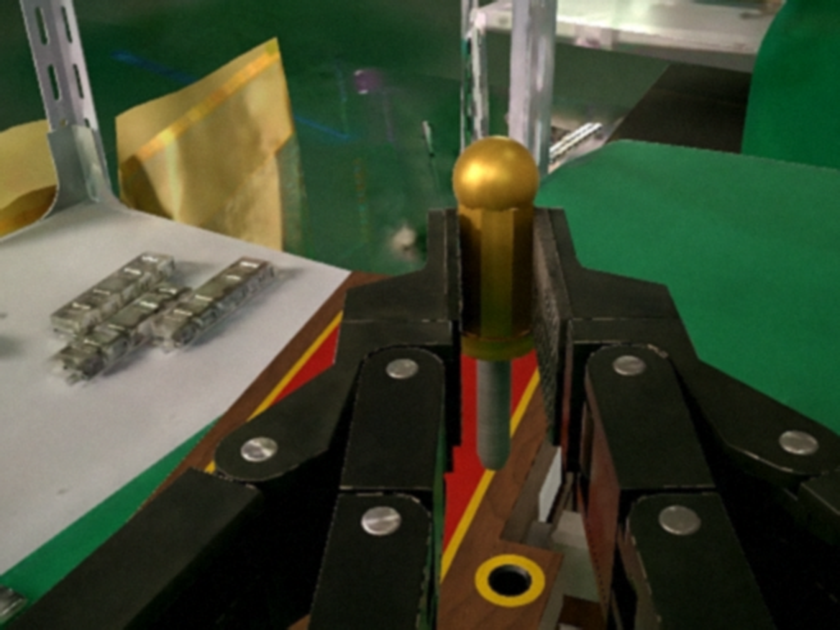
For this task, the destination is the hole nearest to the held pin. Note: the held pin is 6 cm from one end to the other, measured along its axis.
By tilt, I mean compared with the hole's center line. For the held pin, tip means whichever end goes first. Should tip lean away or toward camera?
away
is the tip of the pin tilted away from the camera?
no
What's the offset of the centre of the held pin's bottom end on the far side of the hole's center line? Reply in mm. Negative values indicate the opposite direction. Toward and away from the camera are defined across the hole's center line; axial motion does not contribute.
+6
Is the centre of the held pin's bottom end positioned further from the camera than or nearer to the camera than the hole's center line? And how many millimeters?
Further, 6 mm
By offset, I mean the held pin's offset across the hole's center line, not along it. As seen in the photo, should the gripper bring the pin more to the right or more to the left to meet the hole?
It should bring it more to the right.
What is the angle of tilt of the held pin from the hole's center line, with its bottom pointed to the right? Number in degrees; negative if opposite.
-1
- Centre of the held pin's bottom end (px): [493, 465]
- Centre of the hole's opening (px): [509, 579]
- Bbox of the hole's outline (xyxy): [490, 565, 529, 594]
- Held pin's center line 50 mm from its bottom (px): [495, 198]
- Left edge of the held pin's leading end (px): [479, 465]
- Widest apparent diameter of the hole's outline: 39 px
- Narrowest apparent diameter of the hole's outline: 28 px
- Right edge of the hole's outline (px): [529, 580]
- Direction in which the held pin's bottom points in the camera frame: [0.02, 0.92, 0.38]
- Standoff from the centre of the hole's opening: 23 mm
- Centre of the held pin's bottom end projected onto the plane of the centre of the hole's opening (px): [495, 557]
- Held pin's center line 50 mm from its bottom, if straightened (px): [488, 214]
